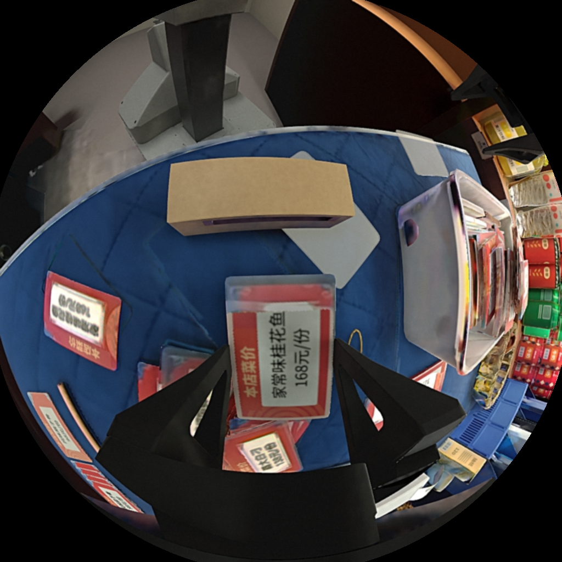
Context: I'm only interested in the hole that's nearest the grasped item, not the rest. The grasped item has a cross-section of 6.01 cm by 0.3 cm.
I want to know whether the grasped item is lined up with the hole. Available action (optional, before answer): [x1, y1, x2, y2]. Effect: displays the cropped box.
[120, 180, 410, 470]
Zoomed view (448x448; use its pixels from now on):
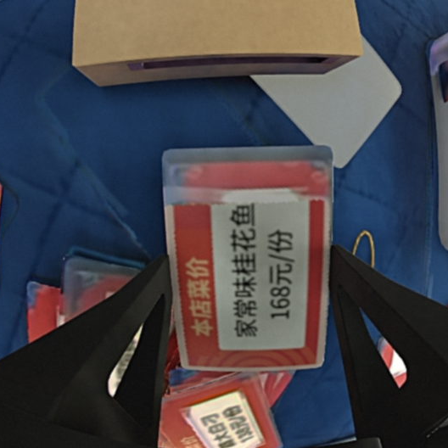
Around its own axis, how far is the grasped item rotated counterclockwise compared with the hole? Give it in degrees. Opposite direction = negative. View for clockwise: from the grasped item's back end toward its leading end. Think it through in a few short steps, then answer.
Across its leading end, its midline runs from (164, 148) to (329, 145)
Matched to the hole, that would run from (161, 148) to (323, 145)
So it's rolled about 13° counterclockwise
Answer: +13
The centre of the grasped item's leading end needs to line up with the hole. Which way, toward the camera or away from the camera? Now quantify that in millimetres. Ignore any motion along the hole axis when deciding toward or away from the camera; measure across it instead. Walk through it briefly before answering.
Leading end at (246, 146), hole at (238, 60)
Gap along the axis ≈ 29.8 mm
Pushed straight in, it lands at (239, 62)
Its miss has a component of 2.4 px away from the camera
Scale that way ≈ 0.74 px/mm
Offset = 2.4 / 0.74 = 3.2 mm
Answer: toward, 3.2 mm
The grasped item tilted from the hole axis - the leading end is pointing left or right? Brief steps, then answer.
Leading end at (246, 146)
50 mm back along its center line: (249, 282)
If it were straight, that would be at (258, 281)
The difference has a component of 8.4 px left
At about 2.69 px/mm, that's 8.4 / 2.69 = 3.1 mm
Its back end leans asin(3.1 / 50) = 4° that way, so its leading end points right
Answer: right
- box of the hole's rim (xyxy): [141, 57, 329, 69]
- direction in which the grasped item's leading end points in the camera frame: [-0.02, -1.00, -0.03]
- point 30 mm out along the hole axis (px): (246, 147)
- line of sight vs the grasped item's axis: 90 degrees
